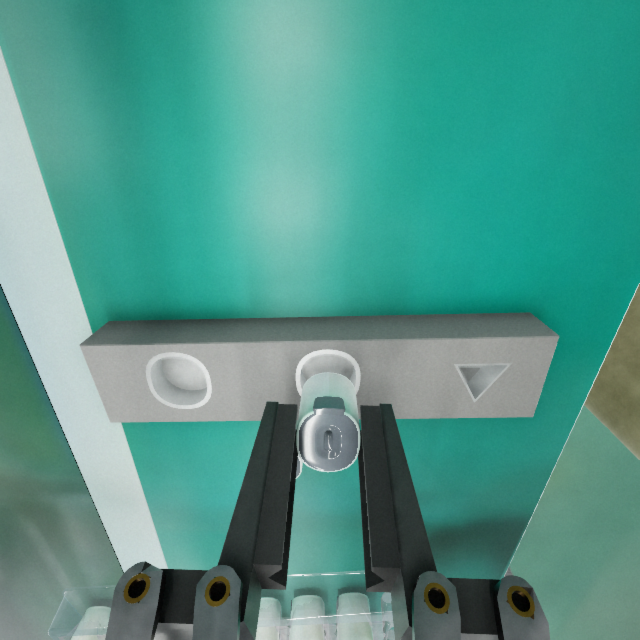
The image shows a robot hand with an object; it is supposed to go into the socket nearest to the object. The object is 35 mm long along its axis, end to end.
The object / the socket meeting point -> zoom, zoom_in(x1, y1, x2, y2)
zoom_in(260, 340, 440, 520)
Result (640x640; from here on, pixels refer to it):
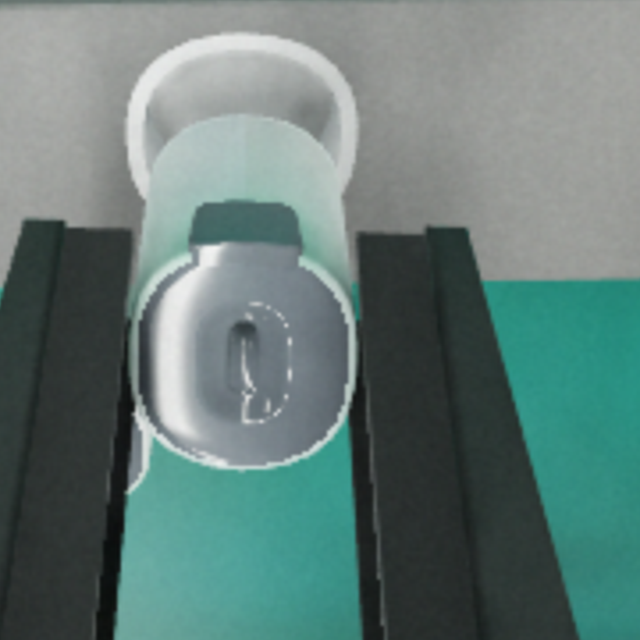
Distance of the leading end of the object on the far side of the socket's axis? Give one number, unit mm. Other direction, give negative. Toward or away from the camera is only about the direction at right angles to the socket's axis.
5
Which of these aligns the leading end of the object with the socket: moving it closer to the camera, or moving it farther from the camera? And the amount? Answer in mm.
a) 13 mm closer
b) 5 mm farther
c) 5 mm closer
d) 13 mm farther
c
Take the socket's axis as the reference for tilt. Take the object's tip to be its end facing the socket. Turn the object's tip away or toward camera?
toward
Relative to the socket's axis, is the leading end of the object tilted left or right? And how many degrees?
Right, 1 degree
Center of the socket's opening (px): (241, 141)
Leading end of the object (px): (243, 213)
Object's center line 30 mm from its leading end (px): (242, 336)
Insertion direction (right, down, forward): [0.01, -0.45, 0.89]
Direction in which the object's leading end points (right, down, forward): [0.03, -0.25, 0.97]
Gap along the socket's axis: 10 mm
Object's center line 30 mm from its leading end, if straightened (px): (246, 381)
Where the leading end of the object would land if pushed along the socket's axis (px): (243, 168)
